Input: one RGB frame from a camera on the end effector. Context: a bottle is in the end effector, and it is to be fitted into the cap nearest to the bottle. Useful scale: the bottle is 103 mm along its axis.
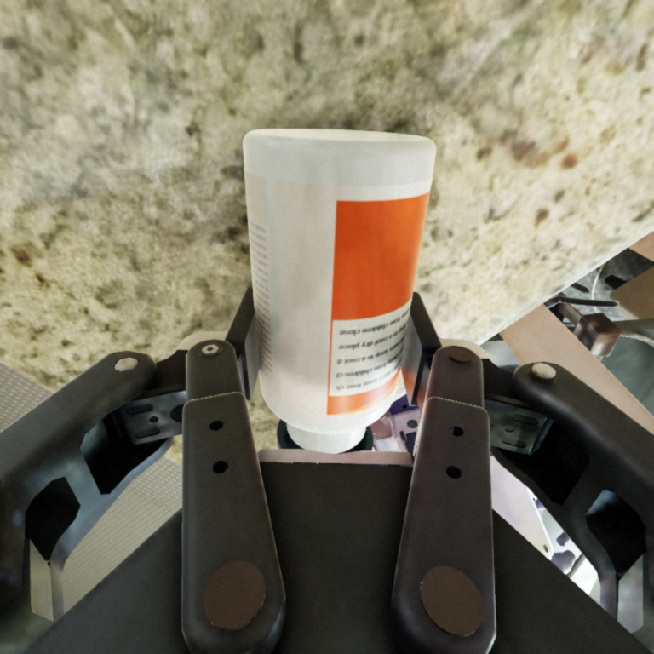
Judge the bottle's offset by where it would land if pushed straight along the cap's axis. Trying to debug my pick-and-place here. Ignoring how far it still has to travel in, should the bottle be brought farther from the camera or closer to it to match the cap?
Farther
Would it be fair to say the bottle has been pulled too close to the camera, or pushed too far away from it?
pulled
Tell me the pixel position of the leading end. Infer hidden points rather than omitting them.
(326, 422)
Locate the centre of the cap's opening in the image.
(325, 431)
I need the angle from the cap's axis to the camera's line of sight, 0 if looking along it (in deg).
43
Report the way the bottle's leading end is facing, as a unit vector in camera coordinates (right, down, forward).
[-0.04, 0.86, 0.51]
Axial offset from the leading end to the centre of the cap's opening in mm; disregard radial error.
6.0 mm
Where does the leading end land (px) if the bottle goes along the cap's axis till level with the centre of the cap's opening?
(324, 433)
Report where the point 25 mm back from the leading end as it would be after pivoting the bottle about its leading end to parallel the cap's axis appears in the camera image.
(334, 373)
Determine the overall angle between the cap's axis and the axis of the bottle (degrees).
5
